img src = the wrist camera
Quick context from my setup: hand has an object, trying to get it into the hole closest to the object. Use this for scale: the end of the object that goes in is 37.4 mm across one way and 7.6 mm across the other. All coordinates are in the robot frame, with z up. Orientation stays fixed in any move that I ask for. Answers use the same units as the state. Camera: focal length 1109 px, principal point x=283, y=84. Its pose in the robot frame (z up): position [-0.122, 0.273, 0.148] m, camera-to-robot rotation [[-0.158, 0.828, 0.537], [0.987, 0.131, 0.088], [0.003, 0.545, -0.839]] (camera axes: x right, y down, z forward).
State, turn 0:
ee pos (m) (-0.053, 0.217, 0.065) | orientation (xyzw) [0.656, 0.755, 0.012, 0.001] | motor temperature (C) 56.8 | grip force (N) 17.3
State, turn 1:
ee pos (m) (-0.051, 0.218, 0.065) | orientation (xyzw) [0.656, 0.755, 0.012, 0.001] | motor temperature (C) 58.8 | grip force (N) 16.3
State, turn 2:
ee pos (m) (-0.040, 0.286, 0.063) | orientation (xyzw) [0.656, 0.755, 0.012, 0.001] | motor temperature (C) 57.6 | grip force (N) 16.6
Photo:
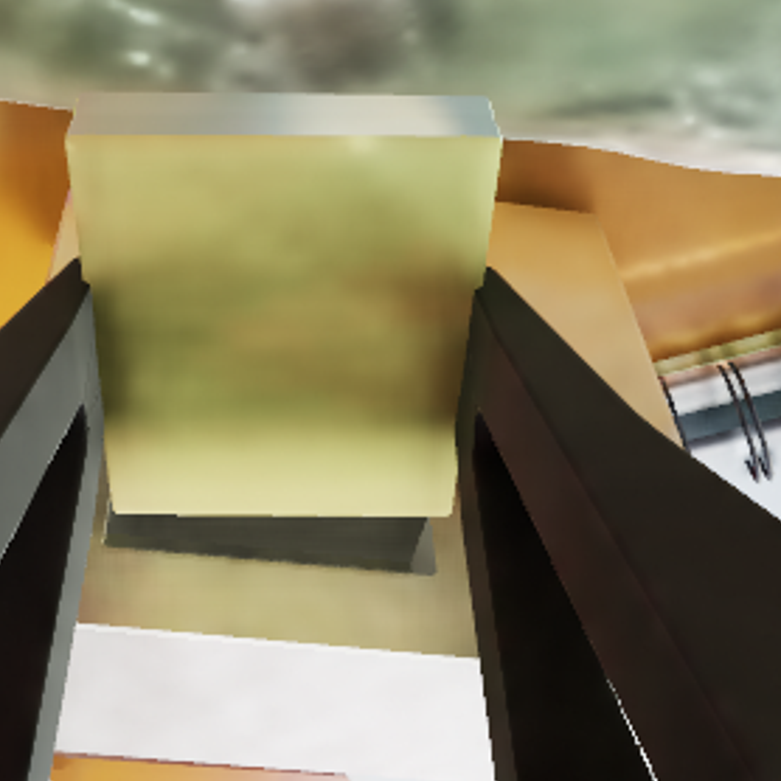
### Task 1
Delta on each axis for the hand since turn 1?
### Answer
(0.011, 0.068, -0.002)

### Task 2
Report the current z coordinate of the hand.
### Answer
0.063
